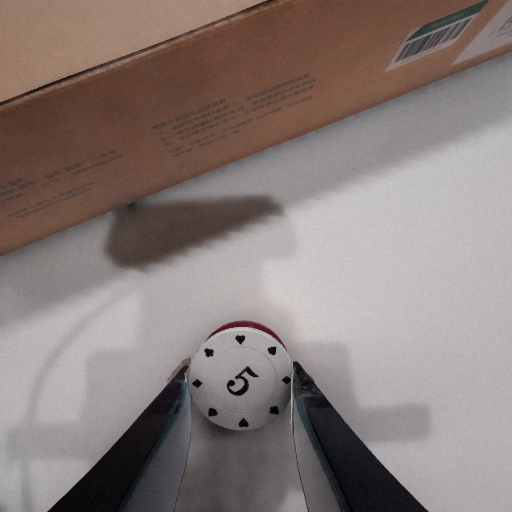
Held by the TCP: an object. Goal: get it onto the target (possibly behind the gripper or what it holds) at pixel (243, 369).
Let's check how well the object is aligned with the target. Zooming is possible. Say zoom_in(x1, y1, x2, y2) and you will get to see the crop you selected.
zoom_in(170, 230, 370, 430)
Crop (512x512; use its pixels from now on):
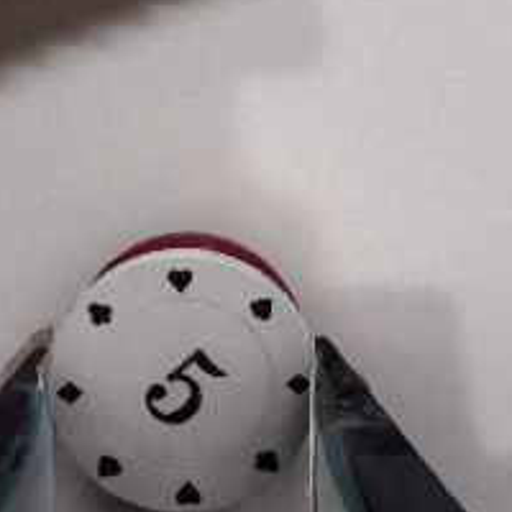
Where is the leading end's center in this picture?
(184, 375)
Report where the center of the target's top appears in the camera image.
(187, 357)
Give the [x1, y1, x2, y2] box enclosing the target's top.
[65, 233, 308, 484]
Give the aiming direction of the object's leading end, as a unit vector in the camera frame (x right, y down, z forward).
[-0.01, -0.09, 1.00]
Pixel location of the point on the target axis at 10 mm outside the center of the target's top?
(185, 381)
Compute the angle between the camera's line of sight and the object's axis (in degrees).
29°
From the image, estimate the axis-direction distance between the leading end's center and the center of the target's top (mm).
8.9 mm
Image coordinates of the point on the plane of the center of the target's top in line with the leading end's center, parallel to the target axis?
(186, 355)
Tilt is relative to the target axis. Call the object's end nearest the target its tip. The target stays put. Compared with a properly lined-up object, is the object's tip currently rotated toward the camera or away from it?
The tip is rotated 9° toward the camera.
